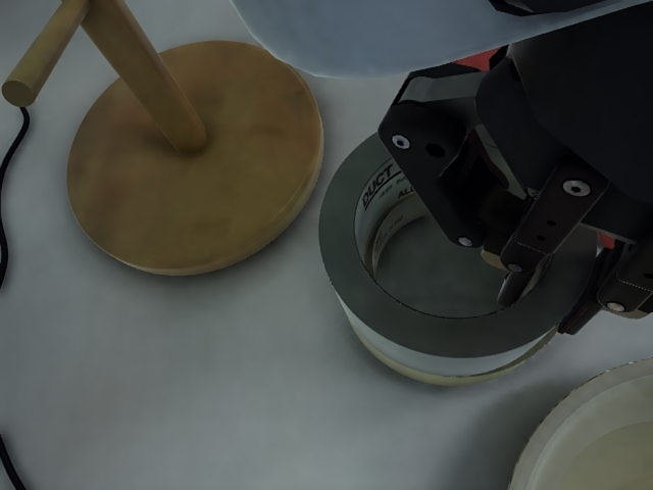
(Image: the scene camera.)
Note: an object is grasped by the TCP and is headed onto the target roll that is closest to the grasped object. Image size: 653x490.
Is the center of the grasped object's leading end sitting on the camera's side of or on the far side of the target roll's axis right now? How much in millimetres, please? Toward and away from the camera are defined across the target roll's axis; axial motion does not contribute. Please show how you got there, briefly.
Leading end at [445, 263], target roll at [451, 255]
Gap along the axis ≈ 5.8 mm
Pushed straight on, it lands at [444, 267]
Its miss has a component of 12.5 px towards the camera
Scale that way ≈ 1.96 px/mm
Offset = 12.5 / 1.96 = 6.4 mm
Answer: camera's side, 6.4 mm
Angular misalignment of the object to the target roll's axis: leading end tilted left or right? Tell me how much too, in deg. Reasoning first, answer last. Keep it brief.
Leading end at [445, 263]
20 mm back along its center line: [448, 247]
If it were straight, that would be at [448, 247]
The difference has a component of 0.6 px right
At about 2.39 px/mm, that's 0.6 / 2.39 = 0.3 mm
Its back end leans asin(0.3 / 20) = 1° that way, so its leading end points left
Answer: left, 1°
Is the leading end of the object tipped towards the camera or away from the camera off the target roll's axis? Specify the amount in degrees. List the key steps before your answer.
If it were straight, the object would be seen about 20° from end-on
It's seen about 20° from end-on
Its back end leans 20 - 20 = 0°
Answer: 0°
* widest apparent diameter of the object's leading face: 229 px
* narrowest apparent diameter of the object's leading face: 208 px
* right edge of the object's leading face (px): [564, 284]
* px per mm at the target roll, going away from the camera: 1.9
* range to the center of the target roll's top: 25.3 cm
